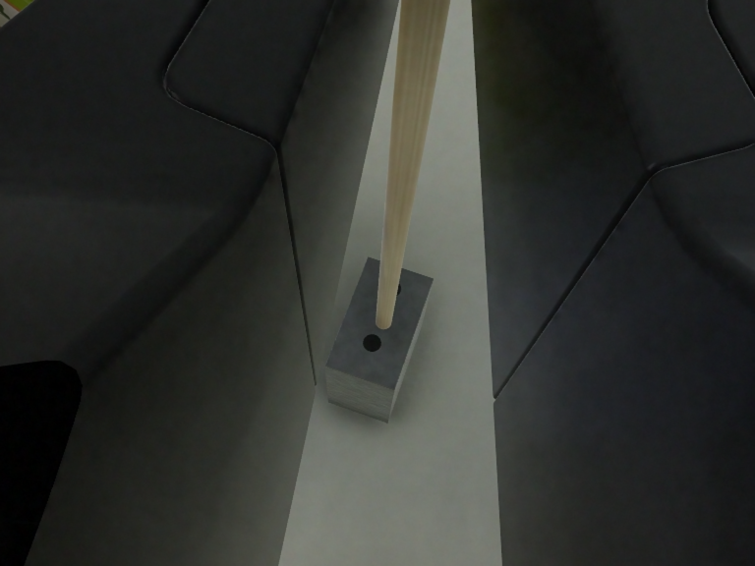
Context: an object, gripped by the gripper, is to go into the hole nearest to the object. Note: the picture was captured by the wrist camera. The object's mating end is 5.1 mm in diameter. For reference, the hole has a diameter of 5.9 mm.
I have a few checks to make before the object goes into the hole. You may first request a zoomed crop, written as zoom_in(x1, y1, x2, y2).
zoom_in(340, 290, 440, 390)
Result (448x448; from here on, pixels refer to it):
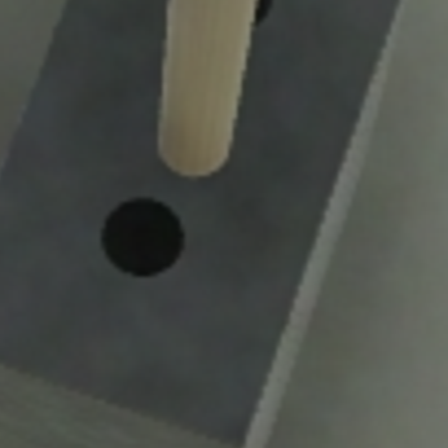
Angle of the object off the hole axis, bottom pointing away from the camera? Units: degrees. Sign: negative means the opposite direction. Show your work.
If it were straight, the object would be seen about 20° from end-on
It's seen about 15° from end-on
Its top leans 20 - 15 = 5° closer to the camera, so its bottom points farther from the camera
=> 5
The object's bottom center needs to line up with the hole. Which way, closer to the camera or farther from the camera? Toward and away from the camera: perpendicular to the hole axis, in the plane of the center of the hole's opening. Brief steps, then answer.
Bottom at (193, 144), hole at (142, 237)
Gap along the axis ≈ 9.1 mm
Pushed straight in, it lands at (188, 188)
Its miss has a component of 53.5 px farther from the camera
Scale that way ≈ 13.16 px/mm
Offset = 53.5 / 13.16 = 4.1 mm
=> Closer
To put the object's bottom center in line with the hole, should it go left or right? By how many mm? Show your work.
Bottom at (193, 144), hole at (142, 237)
Gap along the axis ≈ 9.1 mm
Pushed straight in, it lands at (188, 188)
Its miss has a component of 40.4 px right
Scale that way ≈ 13.91 px/mm
Offset = 40.4 / 13.91 = 2.9 mm
=> Left, 2.9 mm
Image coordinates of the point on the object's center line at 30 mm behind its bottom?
(209, 22)
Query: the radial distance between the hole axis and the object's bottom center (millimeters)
5.0 mm
